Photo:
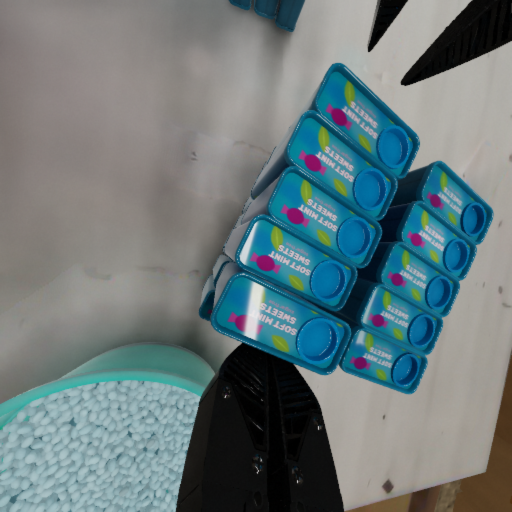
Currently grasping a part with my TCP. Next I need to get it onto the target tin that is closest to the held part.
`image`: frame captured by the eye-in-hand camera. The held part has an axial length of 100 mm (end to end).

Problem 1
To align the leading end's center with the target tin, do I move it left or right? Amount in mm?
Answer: left, 2.5 mm

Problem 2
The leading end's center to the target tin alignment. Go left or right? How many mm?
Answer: left, 2.5 mm

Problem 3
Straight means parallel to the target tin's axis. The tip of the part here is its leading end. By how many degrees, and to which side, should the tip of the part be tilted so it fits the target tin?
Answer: 2.2° to the left

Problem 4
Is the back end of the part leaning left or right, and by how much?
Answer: Left, 2.2°

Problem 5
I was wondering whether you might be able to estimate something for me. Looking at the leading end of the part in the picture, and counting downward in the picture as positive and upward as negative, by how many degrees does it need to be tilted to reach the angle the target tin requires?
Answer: -2.8°

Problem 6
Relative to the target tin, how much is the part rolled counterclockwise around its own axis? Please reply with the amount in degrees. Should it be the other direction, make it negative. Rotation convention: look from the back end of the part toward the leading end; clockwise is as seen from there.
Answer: -1.3

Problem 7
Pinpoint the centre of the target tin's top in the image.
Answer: (250, 287)

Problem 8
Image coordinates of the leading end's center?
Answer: (254, 289)

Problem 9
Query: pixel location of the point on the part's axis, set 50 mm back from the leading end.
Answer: (265, 302)

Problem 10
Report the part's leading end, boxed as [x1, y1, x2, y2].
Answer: [215, 261, 290, 315]

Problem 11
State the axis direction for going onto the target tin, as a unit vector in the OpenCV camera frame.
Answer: [-0.23, -0.08, 0.97]

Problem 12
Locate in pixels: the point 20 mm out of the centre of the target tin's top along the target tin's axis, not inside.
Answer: (254, 292)

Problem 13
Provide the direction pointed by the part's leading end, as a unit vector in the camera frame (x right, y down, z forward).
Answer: [-0.19, -0.03, 0.98]

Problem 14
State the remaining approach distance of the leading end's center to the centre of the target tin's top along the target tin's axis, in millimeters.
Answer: Hard to tell from this far: roughly 0 to 17 mm. A closer look would settle it.

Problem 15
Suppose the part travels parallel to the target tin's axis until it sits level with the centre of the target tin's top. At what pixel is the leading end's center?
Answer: (252, 287)

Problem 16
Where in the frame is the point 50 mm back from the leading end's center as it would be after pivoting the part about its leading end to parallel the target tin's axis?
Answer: (267, 305)
